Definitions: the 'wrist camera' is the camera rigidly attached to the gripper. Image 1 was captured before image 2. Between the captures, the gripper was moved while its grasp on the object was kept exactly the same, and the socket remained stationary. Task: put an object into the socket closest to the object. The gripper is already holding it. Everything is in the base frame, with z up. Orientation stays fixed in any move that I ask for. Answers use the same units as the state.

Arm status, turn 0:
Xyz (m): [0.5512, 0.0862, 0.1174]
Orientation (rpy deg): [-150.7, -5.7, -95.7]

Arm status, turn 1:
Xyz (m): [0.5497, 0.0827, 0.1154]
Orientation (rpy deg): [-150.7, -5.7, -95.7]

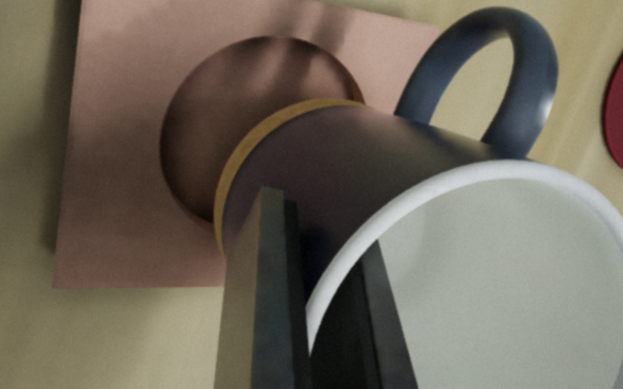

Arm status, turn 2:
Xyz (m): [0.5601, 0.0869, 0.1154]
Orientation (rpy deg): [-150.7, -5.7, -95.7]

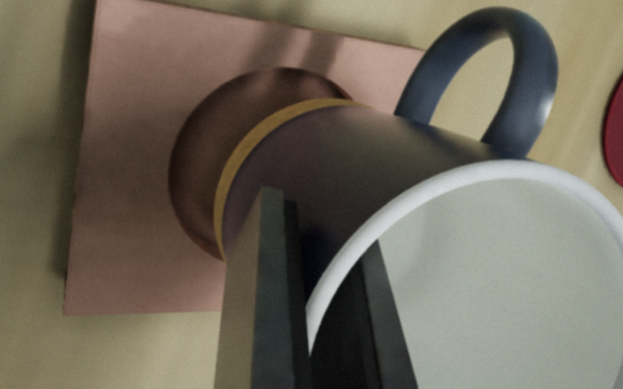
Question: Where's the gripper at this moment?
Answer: [0.5601, 0.0869, 0.1154]

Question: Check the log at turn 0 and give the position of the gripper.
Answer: [0.5512, 0.0862, 0.1174]
